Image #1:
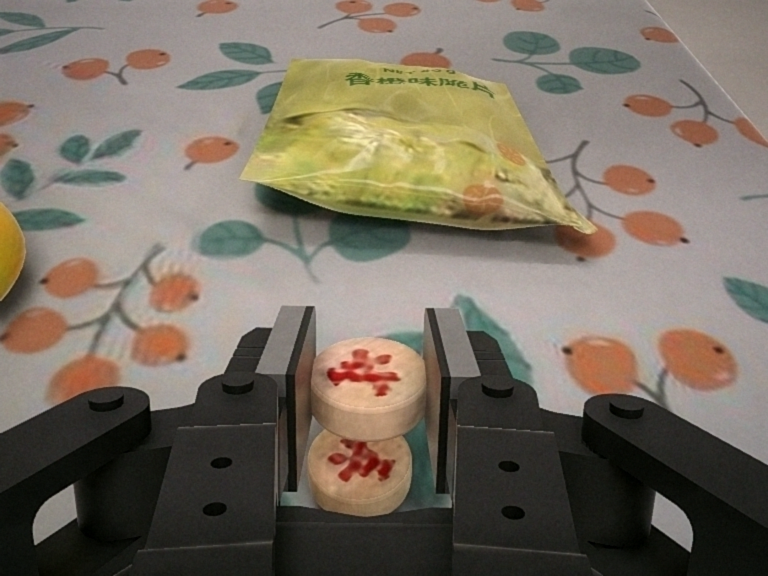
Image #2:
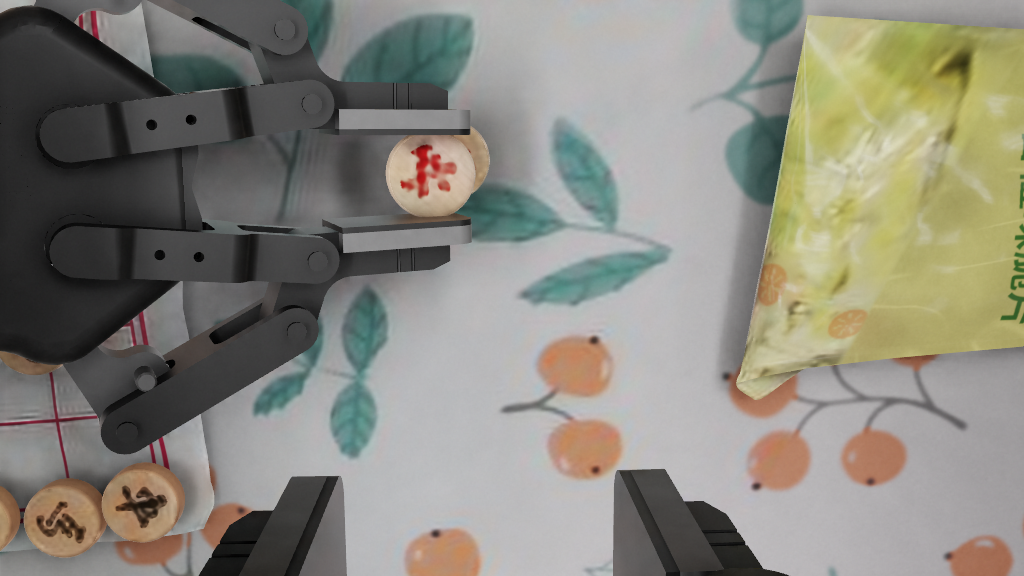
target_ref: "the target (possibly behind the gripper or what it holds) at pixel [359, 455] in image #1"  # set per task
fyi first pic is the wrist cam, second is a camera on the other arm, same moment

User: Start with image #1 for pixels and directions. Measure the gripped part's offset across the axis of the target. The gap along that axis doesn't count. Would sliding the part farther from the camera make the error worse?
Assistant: No

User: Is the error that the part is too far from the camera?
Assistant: No

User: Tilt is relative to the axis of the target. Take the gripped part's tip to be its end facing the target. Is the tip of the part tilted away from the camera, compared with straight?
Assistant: No

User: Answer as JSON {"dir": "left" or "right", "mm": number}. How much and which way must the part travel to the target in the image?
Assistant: {"dir": "left", "mm": 2.0}
